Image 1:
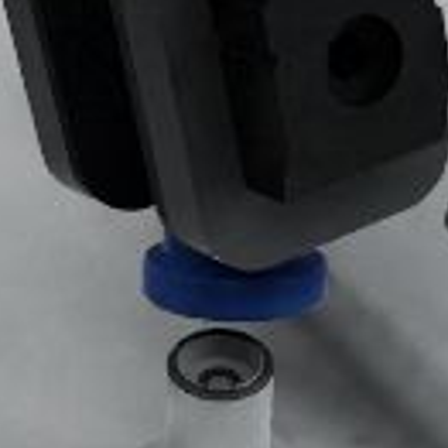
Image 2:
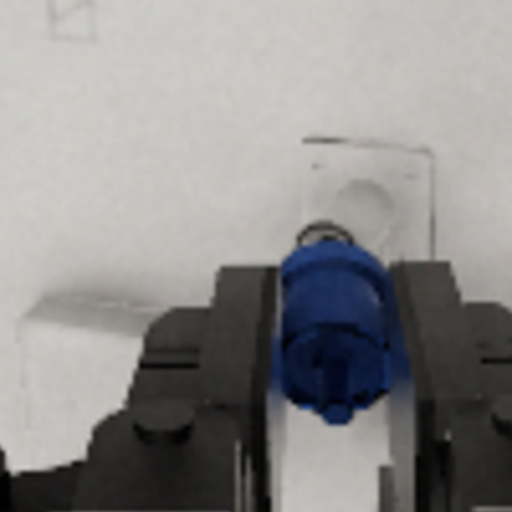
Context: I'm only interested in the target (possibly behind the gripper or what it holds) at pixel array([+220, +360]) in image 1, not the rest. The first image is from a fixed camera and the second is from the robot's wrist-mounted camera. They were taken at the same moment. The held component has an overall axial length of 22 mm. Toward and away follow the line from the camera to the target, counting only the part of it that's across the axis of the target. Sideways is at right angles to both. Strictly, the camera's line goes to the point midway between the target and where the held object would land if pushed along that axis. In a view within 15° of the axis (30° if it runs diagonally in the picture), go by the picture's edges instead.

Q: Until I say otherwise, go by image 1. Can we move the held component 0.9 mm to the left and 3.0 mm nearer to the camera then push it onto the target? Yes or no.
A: No. Tilt the held component's tail end 23° nearer to the camera, pivoting on its leading end. Then make that move, and guide it straight on.
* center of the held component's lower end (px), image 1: (234, 296)
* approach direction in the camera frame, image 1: [-0.10, 0.77, 0.63]
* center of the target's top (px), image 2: (325, 255)
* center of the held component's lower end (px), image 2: (330, 289)
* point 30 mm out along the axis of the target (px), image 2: (229, 367)
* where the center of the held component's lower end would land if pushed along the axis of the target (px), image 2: (341, 275)
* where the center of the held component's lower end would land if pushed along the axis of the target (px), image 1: (233, 336)

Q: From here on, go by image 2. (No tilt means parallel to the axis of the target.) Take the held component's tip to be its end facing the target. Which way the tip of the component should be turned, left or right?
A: It should be turned to the right.
